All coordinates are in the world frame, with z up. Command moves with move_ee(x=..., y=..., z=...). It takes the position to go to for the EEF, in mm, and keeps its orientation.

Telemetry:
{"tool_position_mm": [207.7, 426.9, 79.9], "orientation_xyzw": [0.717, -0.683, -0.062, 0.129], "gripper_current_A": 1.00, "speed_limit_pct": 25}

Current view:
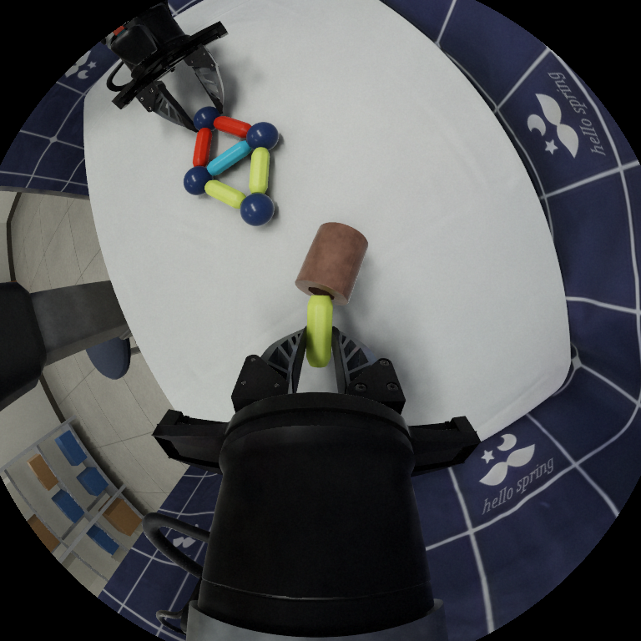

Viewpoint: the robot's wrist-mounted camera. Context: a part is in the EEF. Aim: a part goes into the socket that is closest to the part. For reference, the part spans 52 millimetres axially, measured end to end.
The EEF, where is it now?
[207.7, 426.9, 79.9]
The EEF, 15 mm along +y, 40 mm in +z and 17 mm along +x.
move_ee(x=224.7, y=441.9, z=119.9)
